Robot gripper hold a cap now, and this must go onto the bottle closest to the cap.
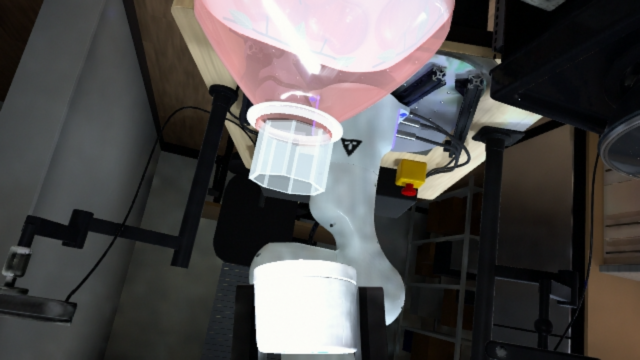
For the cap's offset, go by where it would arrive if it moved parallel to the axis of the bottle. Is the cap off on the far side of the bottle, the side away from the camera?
No
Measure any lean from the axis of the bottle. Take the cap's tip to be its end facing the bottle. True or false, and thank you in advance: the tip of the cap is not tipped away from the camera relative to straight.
False
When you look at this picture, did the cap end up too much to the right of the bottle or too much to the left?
right
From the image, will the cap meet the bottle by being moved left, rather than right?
Yes
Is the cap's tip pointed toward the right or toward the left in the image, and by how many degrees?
Toward the left, 9°
